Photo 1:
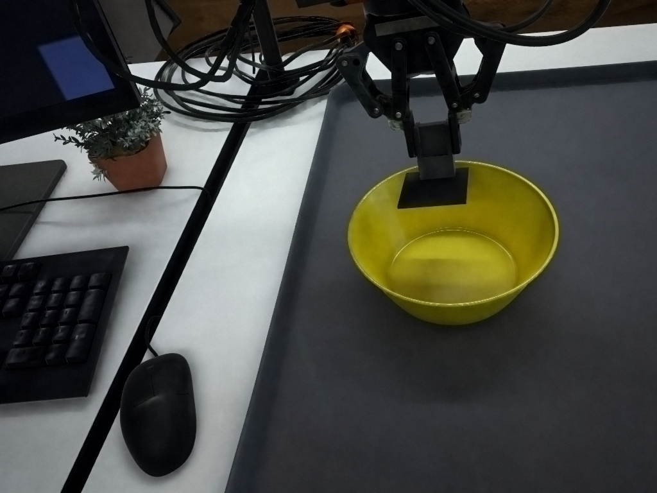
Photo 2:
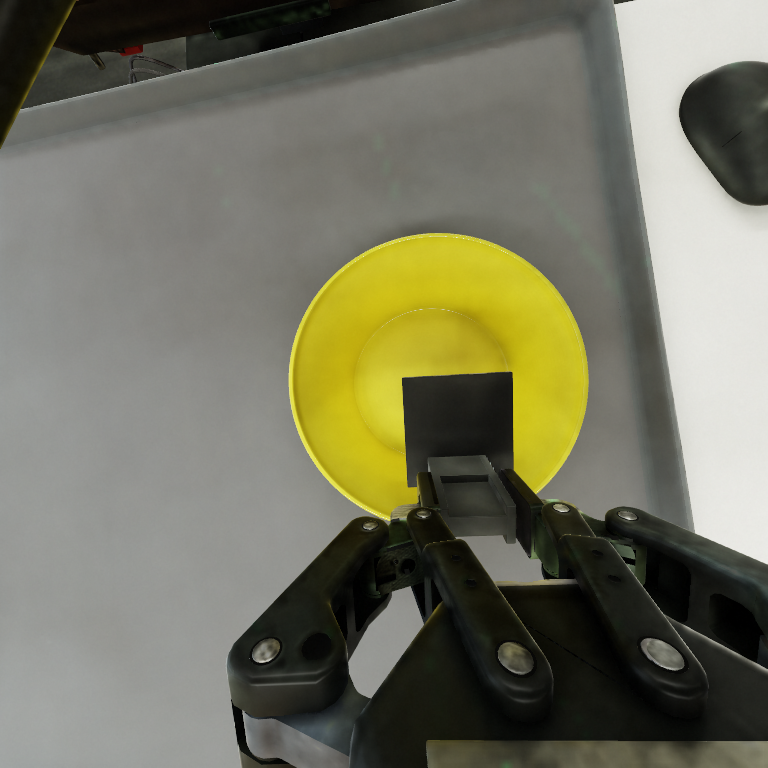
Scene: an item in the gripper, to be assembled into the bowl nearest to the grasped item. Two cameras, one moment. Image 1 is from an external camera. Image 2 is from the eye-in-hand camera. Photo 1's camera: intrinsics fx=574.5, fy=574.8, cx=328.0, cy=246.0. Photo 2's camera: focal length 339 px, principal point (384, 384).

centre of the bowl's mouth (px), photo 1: (449, 224)
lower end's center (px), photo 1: (434, 191)
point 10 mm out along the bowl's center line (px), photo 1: (448, 216)
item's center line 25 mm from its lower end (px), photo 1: (431, 165)
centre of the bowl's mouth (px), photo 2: (429, 377)
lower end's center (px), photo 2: (457, 428)
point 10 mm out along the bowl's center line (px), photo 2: (429, 376)
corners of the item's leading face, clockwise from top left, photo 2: (401, 377), (511, 371), (509, 476), (407, 480)
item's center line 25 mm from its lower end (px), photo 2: (466, 446)
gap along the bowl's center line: 0.0118 m
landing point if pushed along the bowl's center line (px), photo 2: (455, 426)
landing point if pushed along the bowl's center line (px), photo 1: (435, 201)
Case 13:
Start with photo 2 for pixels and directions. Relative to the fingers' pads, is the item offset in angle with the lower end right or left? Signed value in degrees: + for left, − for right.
-0.7
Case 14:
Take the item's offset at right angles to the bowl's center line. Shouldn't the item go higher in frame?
Yes
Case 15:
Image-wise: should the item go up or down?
Up
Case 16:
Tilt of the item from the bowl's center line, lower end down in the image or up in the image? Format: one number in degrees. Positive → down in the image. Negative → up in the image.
-16.0
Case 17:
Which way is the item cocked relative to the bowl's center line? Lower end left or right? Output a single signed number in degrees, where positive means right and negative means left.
-5.9
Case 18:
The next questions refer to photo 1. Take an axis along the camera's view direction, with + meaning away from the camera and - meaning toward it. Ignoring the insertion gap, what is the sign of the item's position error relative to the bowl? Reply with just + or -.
+
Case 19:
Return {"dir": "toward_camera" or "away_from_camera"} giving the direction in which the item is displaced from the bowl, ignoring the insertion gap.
{"dir": "away_from_camera"}
